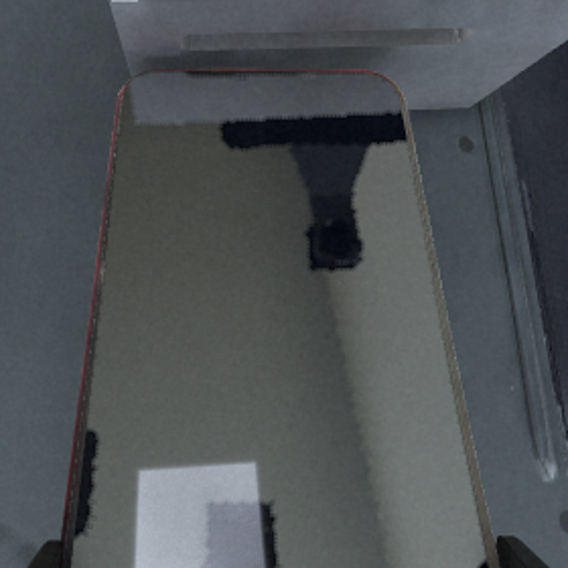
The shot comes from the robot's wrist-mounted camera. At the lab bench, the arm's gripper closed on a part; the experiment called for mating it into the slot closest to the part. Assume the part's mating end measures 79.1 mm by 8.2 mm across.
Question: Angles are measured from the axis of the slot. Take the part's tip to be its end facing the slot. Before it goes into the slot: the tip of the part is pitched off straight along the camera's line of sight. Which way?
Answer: Away from the lens

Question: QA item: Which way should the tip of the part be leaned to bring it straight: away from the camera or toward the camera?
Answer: The tip should be leaned 14° toward the camera.

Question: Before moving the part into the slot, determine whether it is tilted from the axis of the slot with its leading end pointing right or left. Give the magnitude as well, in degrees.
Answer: 1° left

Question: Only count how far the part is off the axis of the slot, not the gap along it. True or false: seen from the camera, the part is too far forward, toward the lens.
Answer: False

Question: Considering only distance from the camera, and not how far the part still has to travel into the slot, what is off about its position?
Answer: It is too far from the camera

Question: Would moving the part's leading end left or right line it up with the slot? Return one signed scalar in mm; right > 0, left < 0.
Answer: 19.5
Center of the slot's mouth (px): (328, 39)
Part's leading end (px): (259, 73)
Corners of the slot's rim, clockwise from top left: (180, 34), (478, 27), (461, 43), (181, 50)
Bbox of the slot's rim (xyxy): [180, 27, 478, 50]
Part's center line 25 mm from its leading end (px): (265, 150)
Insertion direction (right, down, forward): [-0.05, -0.97, 0.25]
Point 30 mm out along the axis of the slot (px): (339, 144)
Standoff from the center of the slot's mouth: 5.8 mm
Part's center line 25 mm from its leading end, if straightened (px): (266, 158)
